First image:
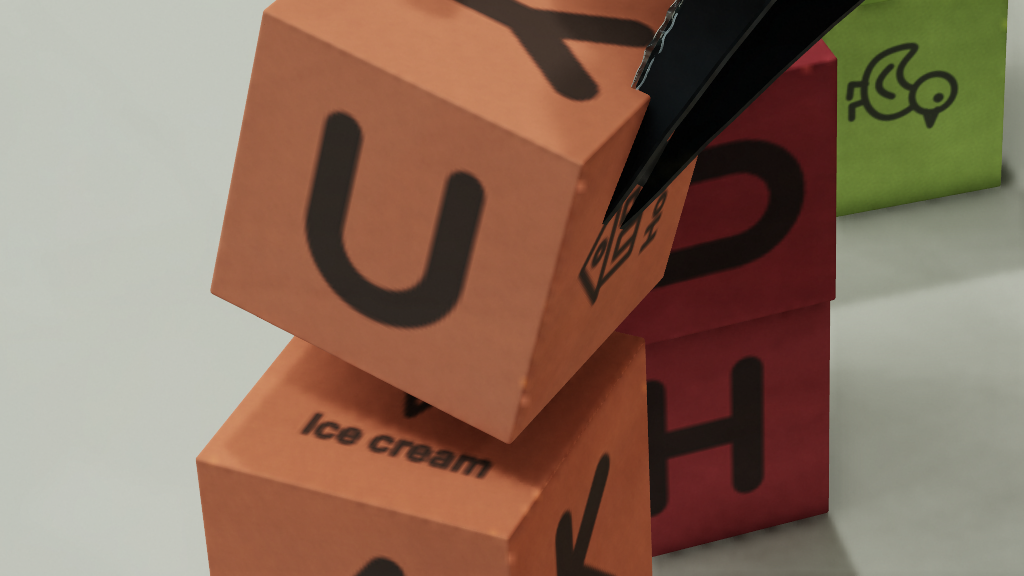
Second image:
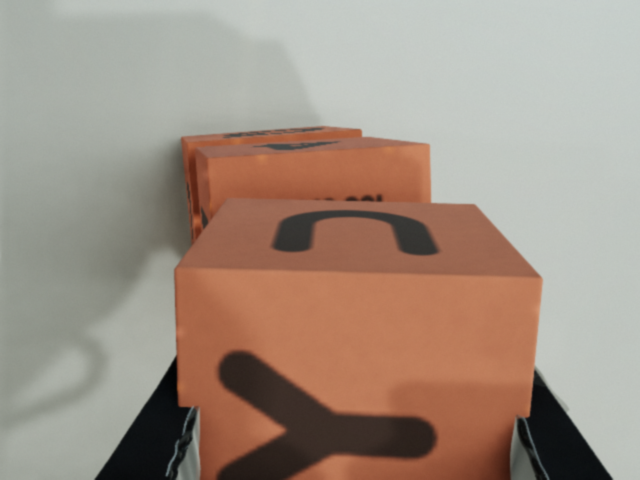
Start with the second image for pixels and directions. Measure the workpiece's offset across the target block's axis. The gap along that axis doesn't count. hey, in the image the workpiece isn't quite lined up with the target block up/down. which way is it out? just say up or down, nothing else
down

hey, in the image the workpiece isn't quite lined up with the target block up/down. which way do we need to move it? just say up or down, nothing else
up

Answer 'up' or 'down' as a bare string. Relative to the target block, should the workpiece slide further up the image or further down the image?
up

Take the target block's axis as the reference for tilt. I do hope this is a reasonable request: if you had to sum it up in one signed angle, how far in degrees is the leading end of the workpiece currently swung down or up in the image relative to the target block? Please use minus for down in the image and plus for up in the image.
+4°

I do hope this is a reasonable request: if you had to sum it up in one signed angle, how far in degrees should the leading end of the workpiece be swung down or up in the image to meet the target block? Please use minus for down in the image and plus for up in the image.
-4°

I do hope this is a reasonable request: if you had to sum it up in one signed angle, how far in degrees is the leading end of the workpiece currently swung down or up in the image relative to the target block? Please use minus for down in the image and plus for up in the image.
+4°

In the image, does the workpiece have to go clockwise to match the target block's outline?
No.

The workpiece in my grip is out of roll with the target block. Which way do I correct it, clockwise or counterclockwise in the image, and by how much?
Counterclockwise, by 4°.

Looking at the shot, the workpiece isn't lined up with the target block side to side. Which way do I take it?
Left

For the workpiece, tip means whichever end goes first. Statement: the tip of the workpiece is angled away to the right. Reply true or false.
true

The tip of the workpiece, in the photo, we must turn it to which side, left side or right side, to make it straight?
left

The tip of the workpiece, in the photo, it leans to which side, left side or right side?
right
